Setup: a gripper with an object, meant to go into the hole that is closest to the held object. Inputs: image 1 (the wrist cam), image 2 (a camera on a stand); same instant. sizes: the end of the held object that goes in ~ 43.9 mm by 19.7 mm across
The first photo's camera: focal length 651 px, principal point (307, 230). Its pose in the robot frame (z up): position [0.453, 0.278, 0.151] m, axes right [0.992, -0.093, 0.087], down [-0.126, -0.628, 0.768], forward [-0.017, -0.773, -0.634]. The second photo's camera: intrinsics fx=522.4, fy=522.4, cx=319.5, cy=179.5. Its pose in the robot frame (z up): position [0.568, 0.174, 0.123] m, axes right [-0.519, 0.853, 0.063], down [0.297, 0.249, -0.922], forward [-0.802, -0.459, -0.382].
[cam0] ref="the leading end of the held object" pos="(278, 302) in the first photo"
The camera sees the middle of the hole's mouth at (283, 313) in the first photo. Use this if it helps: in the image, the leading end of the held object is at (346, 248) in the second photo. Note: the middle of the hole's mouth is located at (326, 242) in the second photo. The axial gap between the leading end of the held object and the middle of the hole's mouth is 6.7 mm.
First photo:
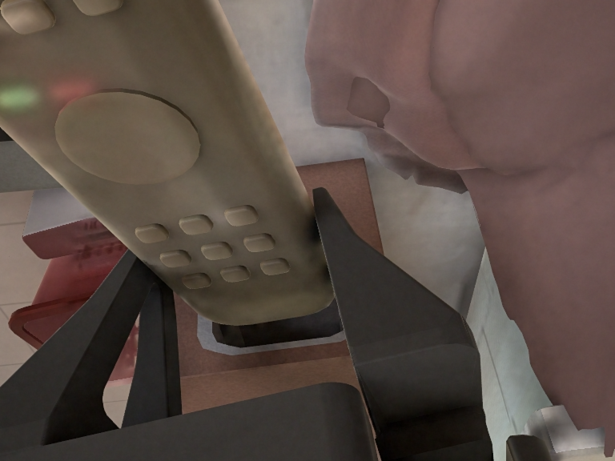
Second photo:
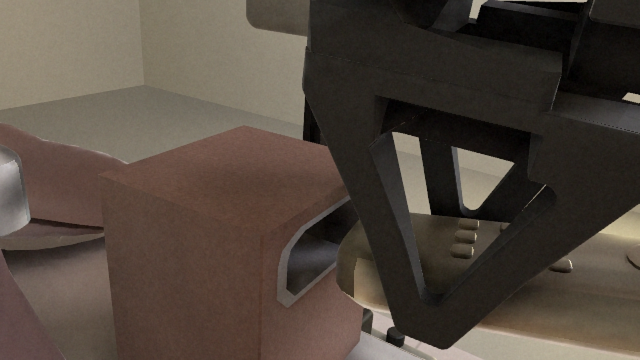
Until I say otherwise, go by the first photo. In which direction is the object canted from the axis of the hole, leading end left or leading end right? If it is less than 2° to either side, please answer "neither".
Right
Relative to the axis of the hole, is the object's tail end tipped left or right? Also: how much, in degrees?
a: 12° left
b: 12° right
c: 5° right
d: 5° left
a
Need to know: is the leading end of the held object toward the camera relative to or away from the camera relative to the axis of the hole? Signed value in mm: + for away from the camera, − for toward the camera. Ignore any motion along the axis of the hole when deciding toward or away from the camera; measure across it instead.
0
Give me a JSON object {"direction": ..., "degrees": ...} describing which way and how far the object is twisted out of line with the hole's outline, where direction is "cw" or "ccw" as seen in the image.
{"direction": "cw", "degrees": 4}
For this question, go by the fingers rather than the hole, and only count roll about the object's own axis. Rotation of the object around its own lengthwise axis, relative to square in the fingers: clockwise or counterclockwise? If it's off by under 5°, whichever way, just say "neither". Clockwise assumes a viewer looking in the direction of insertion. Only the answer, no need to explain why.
Clockwise
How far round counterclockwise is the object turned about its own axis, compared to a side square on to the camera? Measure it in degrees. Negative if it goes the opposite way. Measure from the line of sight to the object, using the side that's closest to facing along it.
-31
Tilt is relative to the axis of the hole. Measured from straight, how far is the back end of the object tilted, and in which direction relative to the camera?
4°, toward the camera
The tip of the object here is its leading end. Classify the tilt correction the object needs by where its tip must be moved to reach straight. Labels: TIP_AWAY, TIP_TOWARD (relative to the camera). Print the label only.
TIP_TOWARD
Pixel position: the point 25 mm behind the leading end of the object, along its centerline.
(250, 263)
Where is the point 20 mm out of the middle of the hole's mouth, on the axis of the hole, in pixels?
(274, 276)
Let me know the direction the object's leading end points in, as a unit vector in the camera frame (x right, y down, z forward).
[0.27, 0.51, 0.82]
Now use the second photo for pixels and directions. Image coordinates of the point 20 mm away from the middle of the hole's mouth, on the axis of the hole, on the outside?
(383, 262)
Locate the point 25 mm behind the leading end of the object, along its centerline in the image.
(426, 259)
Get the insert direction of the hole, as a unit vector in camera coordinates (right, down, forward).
[-0.85, -0.25, 0.46]
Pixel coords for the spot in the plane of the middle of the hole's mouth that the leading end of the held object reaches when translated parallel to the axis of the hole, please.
(327, 241)
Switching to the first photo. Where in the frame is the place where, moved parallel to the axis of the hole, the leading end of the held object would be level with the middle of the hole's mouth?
(281, 313)
